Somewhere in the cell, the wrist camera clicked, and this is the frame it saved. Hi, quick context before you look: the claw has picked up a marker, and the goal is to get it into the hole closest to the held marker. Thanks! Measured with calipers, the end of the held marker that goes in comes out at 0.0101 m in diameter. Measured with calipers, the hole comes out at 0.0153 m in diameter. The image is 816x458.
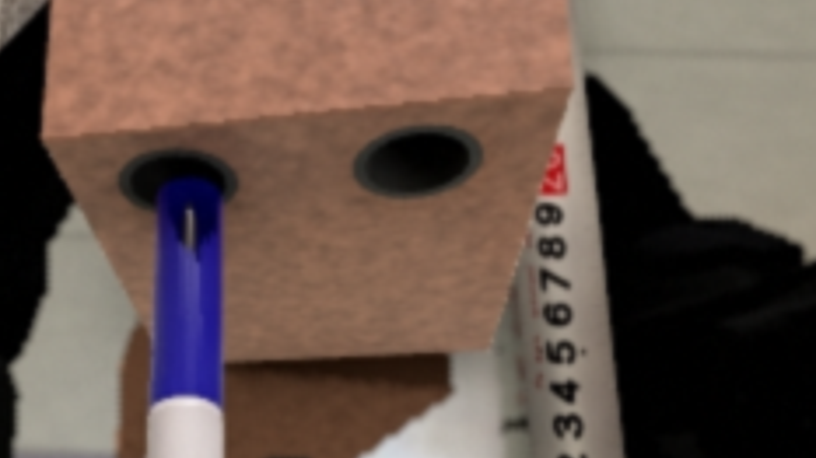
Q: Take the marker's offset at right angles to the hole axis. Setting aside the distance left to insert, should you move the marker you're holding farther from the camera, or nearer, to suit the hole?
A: Farther
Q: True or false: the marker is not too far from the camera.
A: True
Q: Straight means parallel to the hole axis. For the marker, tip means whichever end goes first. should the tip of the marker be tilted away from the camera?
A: no
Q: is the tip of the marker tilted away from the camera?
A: yes
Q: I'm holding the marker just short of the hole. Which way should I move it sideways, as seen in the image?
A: Left.
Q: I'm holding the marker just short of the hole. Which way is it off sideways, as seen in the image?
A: Right.
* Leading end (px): [189, 199]
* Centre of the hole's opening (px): [177, 184]
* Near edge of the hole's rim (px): [178, 155]
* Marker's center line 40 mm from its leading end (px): [185, 424]
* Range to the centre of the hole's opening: 15.6 cm
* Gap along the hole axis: 3.9 mm
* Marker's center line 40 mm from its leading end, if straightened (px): [182, 445]
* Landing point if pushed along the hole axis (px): [190, 177]
